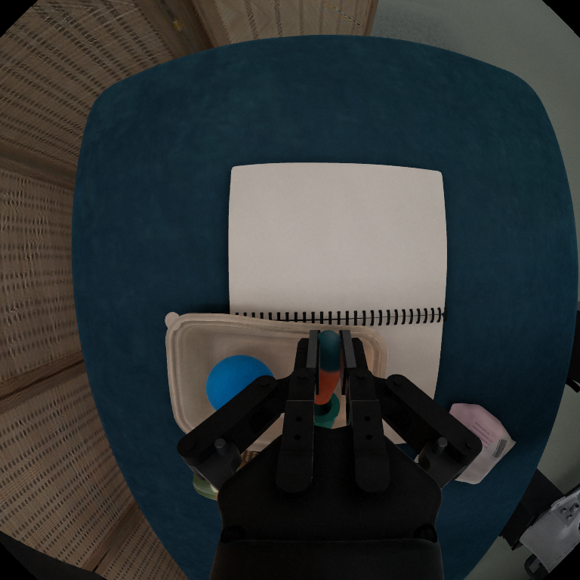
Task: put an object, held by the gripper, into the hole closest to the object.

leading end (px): (318, 394)
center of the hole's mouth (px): (318, 403)
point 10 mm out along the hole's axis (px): (320, 397)
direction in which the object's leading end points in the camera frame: [-0.10, 0.84, 0.53]
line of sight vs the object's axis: 37°
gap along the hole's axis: 10.4 mm
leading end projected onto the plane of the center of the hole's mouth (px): (316, 401)
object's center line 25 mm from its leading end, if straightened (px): (323, 375)
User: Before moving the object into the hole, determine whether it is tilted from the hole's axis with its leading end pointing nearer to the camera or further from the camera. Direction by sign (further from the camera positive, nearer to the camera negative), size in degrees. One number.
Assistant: -4
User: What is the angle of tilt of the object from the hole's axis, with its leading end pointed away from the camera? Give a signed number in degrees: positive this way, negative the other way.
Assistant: -4
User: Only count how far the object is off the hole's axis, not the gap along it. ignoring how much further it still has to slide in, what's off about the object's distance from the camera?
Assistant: it's too far
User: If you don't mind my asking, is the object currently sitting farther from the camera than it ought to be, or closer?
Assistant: farther
